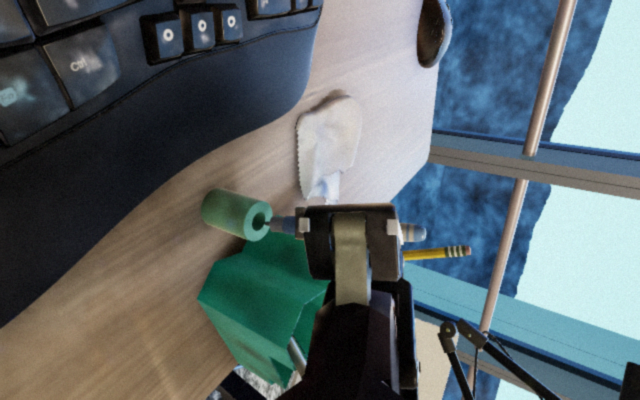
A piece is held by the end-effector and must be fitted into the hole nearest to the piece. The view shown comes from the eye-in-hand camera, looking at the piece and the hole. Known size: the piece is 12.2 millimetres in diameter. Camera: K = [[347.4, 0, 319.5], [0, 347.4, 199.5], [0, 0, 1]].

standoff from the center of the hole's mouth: 6.5 mm
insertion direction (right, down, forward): [-0.83, -0.23, 0.50]
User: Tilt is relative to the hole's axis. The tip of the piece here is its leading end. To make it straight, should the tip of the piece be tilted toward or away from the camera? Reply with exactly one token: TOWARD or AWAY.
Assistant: AWAY
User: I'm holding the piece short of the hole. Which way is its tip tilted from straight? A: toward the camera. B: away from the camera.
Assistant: A
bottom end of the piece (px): (264, 223)
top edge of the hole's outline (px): (262, 212)
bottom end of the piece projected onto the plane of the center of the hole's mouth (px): (257, 220)
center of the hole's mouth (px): (258, 221)
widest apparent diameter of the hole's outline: 20 px
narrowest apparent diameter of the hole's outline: 12 px
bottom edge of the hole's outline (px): (255, 230)
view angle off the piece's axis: 61°
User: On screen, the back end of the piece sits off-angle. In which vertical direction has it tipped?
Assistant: Up
